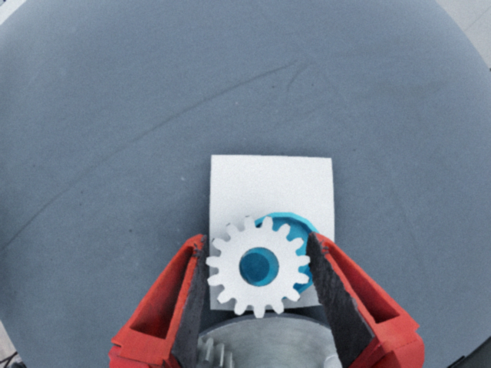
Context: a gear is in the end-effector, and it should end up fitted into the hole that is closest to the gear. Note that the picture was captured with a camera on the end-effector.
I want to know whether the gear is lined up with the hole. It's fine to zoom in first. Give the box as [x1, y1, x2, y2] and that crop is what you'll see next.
[100, 148, 320, 368]
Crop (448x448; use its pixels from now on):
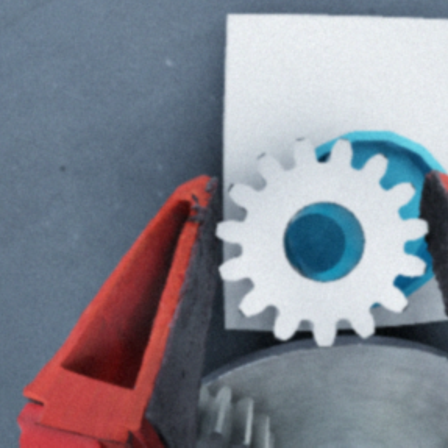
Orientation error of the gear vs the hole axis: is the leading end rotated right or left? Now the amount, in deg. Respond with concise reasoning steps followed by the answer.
Leading end at (314, 243)
20 mm back along its center line: (321, 242)
If it were straight, that would be at (322, 265)
The difference has a component of 0.6 px left
At about 4.93 px/mm, that's 0.6 / 4.93 = 0.1 mm
Its tail end leans asin(0.1 / 20) = 0° that way
Answer: 0°
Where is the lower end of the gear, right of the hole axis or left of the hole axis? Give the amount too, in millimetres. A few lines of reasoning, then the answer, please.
Leading end at (314, 243), hole at (370, 222)
Gap along the axis ≈ 9.5 mm
Pushed straight in, it lands at (312, 235)
Its miss has a component of 58.8 px left
Scale that way ≈ 3.7 px/mm
Offset = 58.8 / 3.7 = 15.9 mm
Answer: left, 15.9 mm
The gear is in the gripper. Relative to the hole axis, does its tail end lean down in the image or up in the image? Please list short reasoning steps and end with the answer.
Leading end at (314, 243)
20 mm back along its center line: (321, 242)
If it were straight, that would be at (322, 265)
The difference has a component of 22.0 px up in the image
At about 4.67 px/mm, that's 22.0 / 4.67 = 4.7 mm
Its tail end leans asin(4.7 / 20) = 14° that way, so its leading end points down in the image
Answer: up
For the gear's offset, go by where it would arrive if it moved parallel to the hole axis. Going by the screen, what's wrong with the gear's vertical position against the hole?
It's low
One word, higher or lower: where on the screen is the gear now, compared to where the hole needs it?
lower
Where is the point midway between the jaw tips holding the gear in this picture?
(317, 212)
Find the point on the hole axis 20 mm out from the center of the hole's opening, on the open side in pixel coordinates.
(388, 237)
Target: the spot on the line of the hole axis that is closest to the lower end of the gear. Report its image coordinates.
(378, 228)
